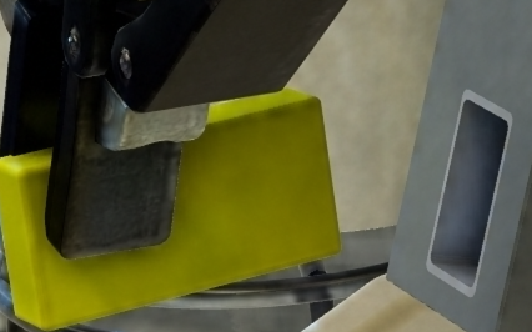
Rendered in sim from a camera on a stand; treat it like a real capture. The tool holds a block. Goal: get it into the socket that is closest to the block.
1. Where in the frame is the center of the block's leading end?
(316, 169)
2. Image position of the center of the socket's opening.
(468, 192)
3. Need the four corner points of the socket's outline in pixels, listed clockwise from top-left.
(464, 97), (509, 122), (472, 289), (429, 261)
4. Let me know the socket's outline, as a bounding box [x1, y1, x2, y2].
[429, 97, 509, 289]
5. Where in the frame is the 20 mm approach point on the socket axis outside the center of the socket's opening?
(373, 185)
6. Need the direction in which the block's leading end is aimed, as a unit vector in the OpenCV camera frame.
[0.89, -0.23, 0.40]
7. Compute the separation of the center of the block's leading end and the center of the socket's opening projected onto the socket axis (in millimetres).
31
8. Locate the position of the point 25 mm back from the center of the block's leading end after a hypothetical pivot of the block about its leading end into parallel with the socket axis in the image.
(192, 159)
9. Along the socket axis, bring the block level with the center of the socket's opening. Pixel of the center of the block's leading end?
(466, 181)
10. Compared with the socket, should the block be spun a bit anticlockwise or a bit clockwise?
clockwise
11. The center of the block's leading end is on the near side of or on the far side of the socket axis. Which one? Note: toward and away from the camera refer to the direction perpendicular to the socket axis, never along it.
Far side
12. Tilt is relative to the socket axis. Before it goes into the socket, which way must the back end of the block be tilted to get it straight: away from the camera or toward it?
The back end must be tilted 4.5° toward the camera.
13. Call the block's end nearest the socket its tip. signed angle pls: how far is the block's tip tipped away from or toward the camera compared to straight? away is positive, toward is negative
-4.5°
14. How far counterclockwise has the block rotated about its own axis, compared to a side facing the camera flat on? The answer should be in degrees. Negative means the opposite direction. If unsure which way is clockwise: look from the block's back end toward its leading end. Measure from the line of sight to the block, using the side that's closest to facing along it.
-15.1
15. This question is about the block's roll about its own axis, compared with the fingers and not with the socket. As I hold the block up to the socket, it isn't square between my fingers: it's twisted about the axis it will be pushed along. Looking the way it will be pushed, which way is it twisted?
Counterclockwise
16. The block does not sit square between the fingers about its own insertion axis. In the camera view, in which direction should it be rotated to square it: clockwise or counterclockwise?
Clockwise
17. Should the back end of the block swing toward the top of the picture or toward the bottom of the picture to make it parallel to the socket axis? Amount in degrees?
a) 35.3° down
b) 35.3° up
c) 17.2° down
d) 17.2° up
d
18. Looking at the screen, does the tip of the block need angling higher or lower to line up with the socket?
Lower
